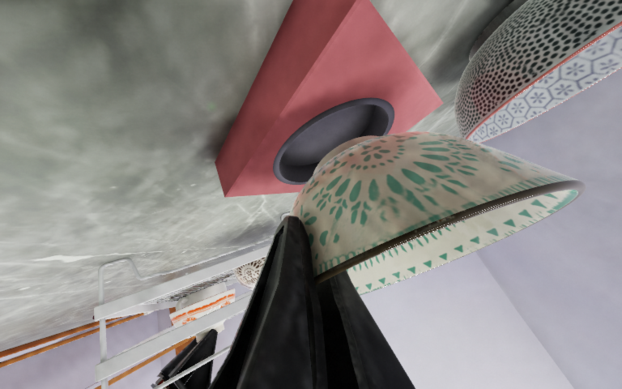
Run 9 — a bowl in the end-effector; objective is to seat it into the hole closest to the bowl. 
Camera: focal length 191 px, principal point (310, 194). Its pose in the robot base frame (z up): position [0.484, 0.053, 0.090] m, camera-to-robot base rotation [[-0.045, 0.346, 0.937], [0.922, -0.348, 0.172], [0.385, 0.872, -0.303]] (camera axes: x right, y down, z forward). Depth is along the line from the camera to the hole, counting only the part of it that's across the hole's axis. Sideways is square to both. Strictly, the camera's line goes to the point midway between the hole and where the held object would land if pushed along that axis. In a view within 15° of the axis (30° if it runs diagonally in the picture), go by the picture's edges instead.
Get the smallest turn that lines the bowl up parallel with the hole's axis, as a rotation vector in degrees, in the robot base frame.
[-6, 15, 0]
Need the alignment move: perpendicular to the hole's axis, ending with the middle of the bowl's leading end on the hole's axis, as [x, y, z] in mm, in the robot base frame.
[8.6, -1.3, 0.0]
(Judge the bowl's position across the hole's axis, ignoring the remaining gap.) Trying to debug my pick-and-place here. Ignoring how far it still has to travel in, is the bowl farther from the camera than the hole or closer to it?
Closer
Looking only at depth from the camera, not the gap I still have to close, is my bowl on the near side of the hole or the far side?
It's on the near side.
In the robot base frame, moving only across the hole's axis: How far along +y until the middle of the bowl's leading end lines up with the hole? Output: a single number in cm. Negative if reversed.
-0.1
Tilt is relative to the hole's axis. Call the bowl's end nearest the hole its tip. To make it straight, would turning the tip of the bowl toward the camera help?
Yes
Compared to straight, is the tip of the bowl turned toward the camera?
No
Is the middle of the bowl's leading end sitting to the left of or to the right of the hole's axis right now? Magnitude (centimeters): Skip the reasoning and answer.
Right, 0.5 cm
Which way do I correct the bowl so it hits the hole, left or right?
left
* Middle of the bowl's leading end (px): (352, 170)
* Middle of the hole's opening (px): (334, 152)
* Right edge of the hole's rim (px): (388, 120)
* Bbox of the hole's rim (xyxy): [279, 104, 388, 182]
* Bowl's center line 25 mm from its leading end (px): (370, 202)
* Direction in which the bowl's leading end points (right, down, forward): [-0.28, -0.79, 0.55]
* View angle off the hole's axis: 64°
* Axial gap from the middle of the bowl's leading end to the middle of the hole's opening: 2.1 cm
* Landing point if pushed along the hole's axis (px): (337, 144)
